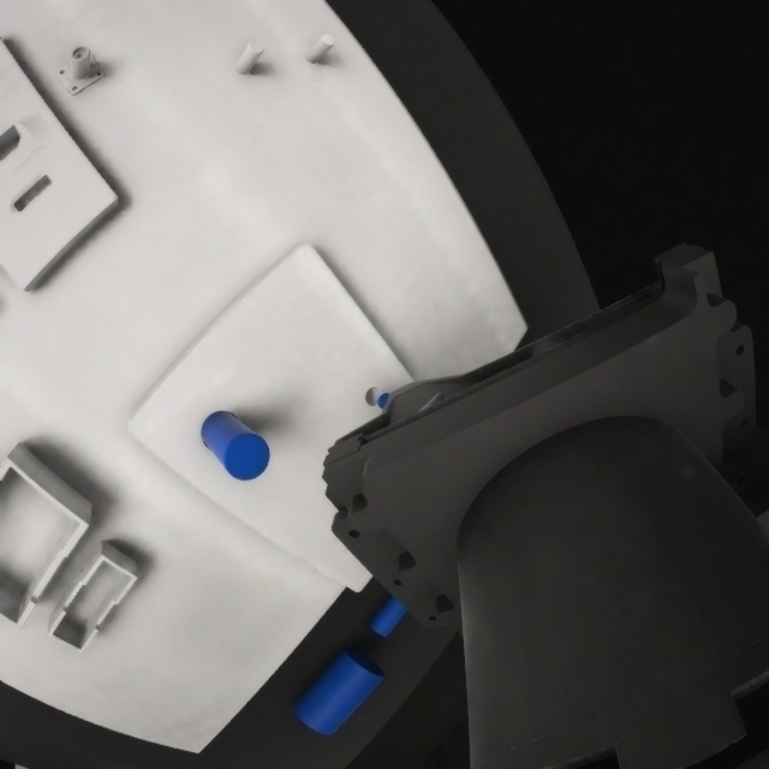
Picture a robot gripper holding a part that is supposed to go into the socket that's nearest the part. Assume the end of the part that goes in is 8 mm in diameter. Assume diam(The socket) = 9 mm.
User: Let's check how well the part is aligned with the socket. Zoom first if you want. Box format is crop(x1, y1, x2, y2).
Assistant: crop(320, 340, 450, 470)
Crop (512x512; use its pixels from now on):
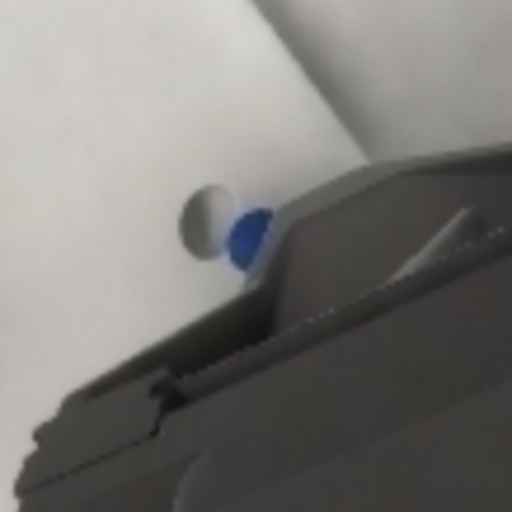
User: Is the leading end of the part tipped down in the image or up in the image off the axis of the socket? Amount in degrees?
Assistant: Hard to tell from this view: probably between 18° up and 11° down. I'd look again from closer, or from another side.
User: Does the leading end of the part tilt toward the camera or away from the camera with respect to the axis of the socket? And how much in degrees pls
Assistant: Unclear from this view: somewhere between 6° away and 34° away. A closer look or another angle would help.
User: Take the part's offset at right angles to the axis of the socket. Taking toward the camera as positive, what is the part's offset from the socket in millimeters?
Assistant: -4.0 mm
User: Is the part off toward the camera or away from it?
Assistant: away
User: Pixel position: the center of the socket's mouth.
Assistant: (211, 222)
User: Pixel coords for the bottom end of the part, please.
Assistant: (256, 240)
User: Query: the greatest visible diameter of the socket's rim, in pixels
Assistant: 74 px
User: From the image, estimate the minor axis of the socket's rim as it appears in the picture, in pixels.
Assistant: 59 px
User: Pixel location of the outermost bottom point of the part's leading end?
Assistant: (246, 273)
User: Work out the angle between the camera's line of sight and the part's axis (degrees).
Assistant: 29°
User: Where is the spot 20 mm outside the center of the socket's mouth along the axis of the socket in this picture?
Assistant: (313, 248)
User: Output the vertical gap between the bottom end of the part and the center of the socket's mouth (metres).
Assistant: 0.0044 m
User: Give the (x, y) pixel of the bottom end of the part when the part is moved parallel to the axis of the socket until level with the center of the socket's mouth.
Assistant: (234, 235)
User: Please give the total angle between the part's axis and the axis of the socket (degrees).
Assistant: 11°
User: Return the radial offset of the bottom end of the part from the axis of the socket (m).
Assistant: 0.0040 m
